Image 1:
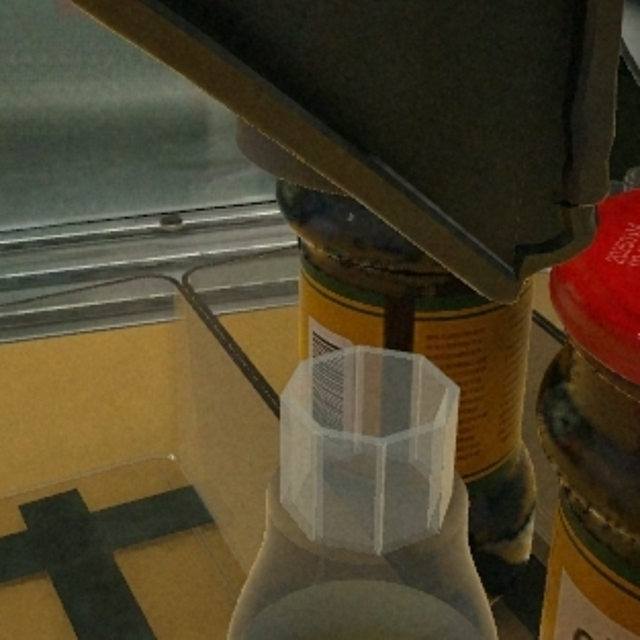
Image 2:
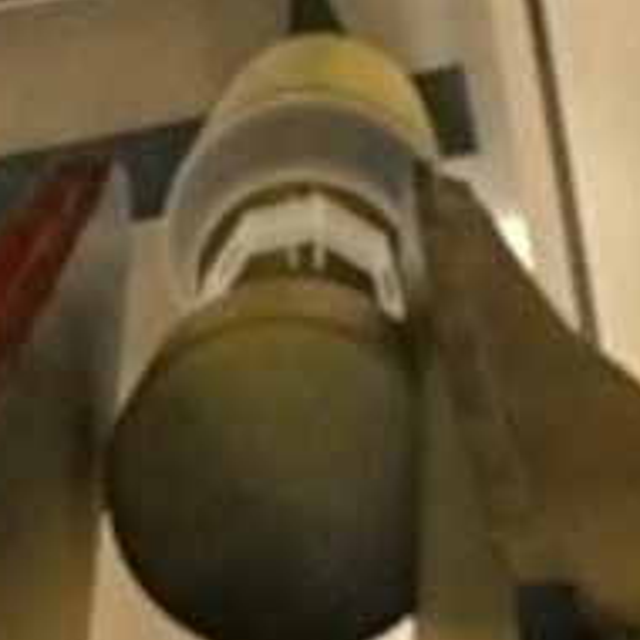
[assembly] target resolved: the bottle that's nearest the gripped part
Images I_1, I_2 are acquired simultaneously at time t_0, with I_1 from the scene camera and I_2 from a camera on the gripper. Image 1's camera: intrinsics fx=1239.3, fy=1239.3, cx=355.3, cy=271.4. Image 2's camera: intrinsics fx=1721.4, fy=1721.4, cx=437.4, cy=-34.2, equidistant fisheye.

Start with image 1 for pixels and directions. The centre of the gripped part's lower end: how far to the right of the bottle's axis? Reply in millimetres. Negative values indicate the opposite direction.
-2
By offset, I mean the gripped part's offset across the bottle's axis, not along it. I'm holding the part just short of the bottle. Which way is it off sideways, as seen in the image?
Left.
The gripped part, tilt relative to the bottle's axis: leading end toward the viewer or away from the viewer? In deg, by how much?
1 degree toward
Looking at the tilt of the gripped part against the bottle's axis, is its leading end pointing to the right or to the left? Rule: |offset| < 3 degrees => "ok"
left
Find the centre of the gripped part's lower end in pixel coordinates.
[363, 147]
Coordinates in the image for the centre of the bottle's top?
[370, 392]
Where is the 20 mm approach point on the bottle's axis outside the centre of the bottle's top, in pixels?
[375, 240]
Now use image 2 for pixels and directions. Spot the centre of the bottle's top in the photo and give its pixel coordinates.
[301, 325]
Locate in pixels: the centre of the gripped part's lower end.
[293, 436]
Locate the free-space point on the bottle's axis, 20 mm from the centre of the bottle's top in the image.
[296, 380]
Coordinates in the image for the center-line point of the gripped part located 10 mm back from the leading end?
[289, 466]
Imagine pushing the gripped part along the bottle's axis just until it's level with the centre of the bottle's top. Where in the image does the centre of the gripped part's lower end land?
[302, 341]
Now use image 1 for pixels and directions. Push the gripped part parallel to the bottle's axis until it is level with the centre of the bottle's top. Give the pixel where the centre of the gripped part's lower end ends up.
[357, 394]
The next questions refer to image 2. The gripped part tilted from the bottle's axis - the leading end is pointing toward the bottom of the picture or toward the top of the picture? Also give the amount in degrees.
4 degrees down
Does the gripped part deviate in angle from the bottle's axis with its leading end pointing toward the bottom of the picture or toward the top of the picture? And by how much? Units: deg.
4 degrees down
